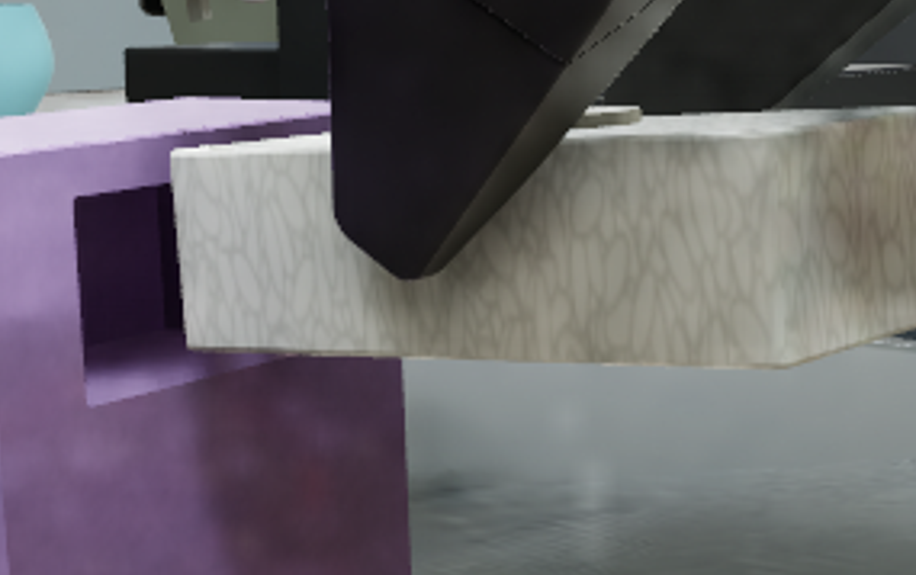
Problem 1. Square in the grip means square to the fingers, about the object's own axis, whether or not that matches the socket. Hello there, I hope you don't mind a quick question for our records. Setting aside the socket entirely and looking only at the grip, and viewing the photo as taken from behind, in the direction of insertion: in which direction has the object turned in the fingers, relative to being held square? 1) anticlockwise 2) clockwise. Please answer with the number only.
2

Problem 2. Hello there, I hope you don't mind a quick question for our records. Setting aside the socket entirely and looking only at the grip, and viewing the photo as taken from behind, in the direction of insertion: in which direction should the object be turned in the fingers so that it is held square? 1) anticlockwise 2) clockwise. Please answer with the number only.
1

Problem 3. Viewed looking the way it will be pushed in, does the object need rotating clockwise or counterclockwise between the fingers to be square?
counterclockwise

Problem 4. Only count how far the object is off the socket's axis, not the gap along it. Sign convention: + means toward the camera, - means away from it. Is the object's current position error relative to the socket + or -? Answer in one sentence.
The error is -.

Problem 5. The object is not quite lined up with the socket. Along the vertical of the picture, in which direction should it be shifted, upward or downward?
Downward

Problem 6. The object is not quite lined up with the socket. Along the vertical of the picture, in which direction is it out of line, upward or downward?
Upward

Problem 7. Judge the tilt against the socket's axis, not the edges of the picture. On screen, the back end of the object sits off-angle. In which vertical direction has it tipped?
Up
